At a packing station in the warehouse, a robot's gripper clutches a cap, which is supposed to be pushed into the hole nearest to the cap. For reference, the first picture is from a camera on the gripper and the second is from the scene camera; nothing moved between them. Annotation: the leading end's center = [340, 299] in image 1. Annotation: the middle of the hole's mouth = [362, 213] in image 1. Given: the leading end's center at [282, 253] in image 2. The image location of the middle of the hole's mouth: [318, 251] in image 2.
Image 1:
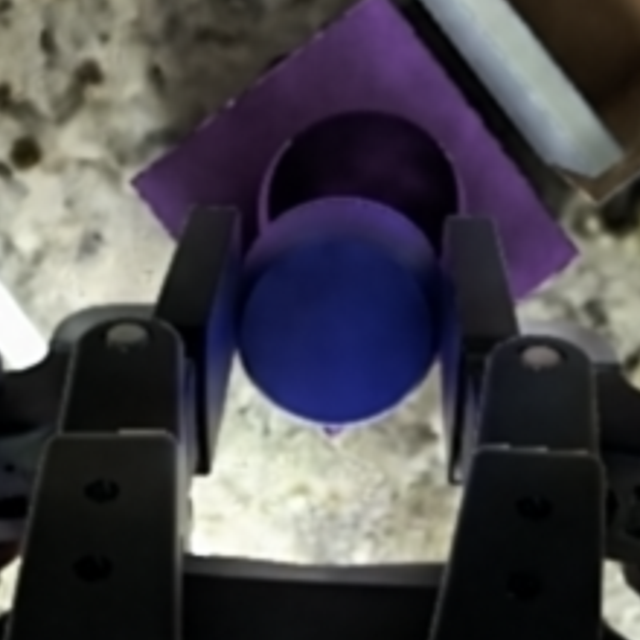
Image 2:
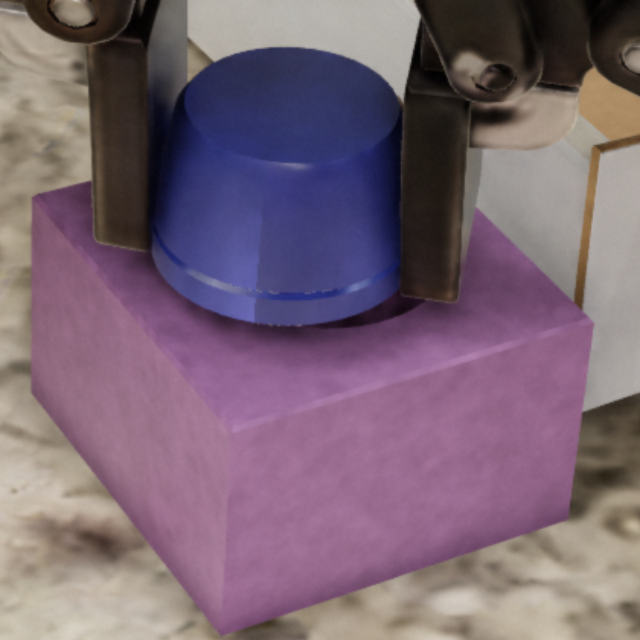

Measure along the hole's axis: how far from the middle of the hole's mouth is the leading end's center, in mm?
7.6 mm
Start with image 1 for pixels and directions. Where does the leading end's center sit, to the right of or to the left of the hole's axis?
Left
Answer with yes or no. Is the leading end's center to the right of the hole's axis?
No
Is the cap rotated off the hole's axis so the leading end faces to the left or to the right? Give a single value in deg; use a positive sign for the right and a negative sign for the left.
+0.1
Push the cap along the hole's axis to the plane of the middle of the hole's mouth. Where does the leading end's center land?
[342, 289]
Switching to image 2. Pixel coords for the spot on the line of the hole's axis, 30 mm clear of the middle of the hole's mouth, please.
[332, 45]
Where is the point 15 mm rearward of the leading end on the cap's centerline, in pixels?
[288, 150]
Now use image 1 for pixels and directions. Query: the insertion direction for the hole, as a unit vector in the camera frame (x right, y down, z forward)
[0.04, -0.05, 1.00]
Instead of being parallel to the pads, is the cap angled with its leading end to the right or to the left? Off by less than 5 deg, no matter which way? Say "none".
none
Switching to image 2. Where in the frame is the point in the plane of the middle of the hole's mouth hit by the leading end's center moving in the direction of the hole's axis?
[279, 304]
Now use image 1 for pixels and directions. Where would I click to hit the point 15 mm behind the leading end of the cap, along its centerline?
[337, 323]
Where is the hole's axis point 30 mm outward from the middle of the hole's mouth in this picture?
[359, 243]
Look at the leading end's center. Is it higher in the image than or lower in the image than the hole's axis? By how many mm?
12.2 mm lower
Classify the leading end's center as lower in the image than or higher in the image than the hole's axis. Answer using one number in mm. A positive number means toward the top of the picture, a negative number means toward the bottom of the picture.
-12.2
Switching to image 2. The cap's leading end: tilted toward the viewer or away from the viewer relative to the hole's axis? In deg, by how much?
0.6 deg away
